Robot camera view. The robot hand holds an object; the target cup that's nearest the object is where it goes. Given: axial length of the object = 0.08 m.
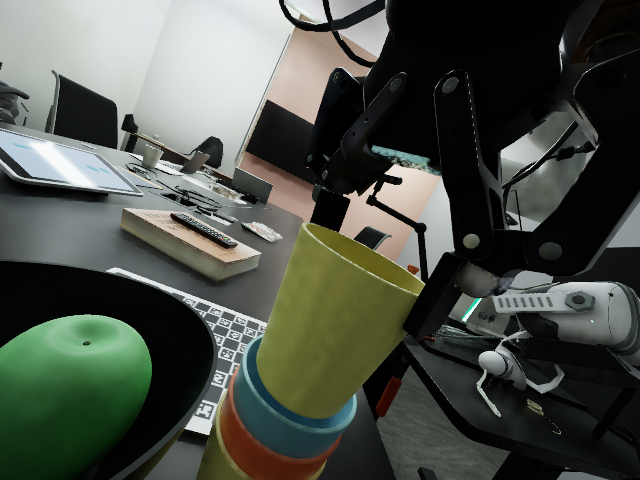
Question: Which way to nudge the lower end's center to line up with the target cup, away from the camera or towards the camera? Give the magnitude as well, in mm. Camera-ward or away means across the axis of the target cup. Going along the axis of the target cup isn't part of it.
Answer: away, 10 mm
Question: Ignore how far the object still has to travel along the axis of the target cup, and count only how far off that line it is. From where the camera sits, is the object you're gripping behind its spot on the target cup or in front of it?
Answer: In front
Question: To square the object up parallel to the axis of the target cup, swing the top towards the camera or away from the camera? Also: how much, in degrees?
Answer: away, 2.5°
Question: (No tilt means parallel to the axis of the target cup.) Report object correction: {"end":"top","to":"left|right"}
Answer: {"end":"top","to":"left"}
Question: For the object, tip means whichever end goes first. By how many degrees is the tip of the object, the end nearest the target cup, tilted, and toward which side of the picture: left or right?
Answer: 2.1° to the left
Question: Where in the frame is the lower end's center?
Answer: [301, 372]
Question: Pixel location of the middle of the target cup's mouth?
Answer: [301, 372]
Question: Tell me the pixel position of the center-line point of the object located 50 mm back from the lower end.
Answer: [340, 302]
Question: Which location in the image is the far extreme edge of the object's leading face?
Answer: [313, 348]
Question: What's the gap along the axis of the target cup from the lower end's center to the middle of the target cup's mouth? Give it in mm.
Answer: 7 mm
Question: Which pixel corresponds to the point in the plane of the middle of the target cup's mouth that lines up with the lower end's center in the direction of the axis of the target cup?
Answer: [296, 381]
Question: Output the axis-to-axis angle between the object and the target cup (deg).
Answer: 3.2°
